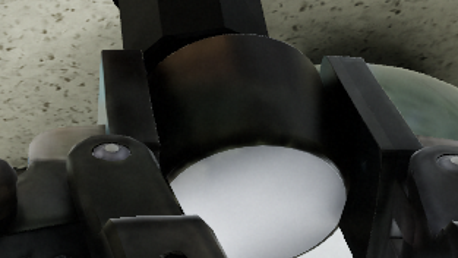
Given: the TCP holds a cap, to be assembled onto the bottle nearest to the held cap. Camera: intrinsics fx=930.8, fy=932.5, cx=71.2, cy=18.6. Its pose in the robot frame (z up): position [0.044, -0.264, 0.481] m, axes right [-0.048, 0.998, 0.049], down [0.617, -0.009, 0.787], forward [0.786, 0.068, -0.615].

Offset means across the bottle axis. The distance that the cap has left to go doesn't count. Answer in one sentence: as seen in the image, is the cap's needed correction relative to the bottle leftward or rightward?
Its needed correction is leftward.

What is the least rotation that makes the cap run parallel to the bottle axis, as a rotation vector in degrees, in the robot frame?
[-3, 12, 0]

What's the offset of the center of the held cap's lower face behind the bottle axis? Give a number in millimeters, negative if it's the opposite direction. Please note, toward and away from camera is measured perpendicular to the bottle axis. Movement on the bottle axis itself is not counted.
+2

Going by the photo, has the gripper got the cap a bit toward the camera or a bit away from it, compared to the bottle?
A bit away from the camera, 2 mm.

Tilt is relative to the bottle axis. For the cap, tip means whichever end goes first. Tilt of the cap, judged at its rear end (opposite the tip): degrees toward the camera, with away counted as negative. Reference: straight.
13°

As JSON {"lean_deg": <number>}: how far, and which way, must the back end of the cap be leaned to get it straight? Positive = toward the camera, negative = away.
{"lean_deg": -13}

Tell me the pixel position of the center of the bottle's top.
[199, 73]

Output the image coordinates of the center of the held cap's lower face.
[229, 102]

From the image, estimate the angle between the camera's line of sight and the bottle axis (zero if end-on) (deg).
56°

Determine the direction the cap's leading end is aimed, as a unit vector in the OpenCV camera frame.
[0.00, -0.64, 0.77]

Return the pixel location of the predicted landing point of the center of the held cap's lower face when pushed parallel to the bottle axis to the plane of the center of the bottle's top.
[224, 76]

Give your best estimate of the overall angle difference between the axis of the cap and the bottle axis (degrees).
13°
